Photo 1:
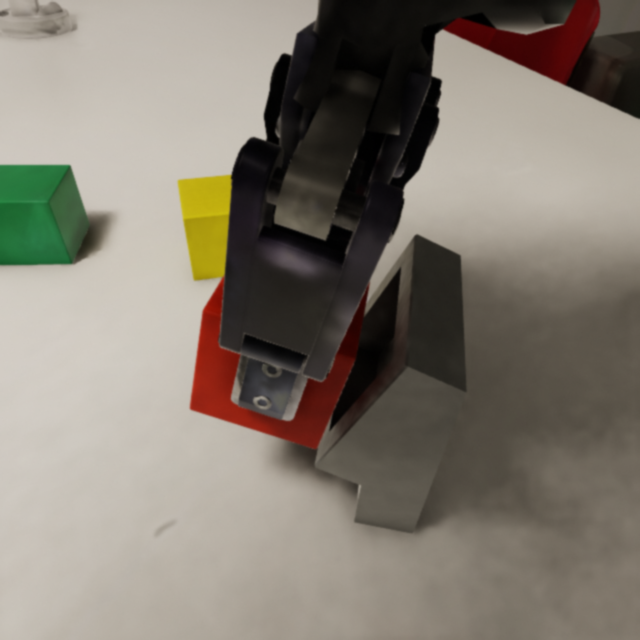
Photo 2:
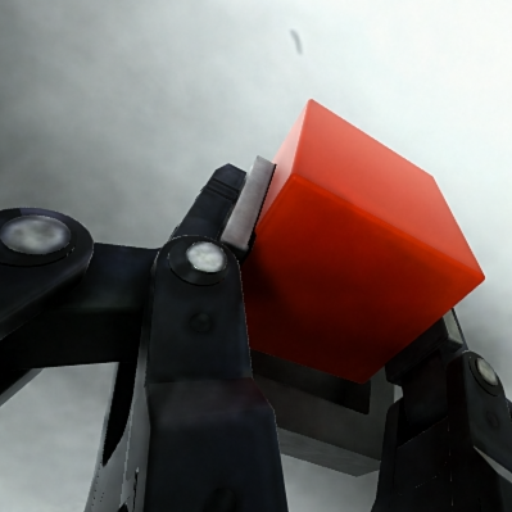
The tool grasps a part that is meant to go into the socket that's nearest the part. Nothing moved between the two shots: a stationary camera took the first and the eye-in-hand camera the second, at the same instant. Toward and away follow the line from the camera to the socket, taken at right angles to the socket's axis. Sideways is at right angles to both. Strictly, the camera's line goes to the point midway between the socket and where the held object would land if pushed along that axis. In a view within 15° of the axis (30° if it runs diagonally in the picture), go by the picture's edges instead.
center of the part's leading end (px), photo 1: (345, 360)
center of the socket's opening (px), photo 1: (365, 348)
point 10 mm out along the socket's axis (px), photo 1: (342, 338)
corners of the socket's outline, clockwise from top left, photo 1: (401, 265), (392, 359), (328, 432), (346, 341)
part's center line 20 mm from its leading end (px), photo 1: (294, 344)
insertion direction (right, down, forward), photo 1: [0.90, 0.40, 0.16]
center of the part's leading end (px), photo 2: (295, 290)
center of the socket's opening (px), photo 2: (313, 312)
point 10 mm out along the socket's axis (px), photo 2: (327, 298)
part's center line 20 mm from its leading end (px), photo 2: (327, 249)
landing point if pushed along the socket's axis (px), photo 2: (285, 300)
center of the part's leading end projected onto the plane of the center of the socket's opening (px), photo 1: (362, 368)

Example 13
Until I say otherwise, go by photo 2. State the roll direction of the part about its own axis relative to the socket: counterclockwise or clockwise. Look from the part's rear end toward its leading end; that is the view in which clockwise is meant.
counterclockwise

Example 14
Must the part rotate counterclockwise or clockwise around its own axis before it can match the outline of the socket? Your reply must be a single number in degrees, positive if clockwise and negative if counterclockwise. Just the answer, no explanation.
4.9

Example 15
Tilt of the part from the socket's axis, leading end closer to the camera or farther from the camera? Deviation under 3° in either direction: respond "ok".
closer

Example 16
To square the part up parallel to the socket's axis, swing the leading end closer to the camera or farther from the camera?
farther

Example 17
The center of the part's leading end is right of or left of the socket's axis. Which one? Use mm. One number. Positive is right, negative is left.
-9

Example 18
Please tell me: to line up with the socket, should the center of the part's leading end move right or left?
right

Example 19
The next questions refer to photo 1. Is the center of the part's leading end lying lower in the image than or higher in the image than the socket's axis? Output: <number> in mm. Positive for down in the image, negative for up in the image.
7

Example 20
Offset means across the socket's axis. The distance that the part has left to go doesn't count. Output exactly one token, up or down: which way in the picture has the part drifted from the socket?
down
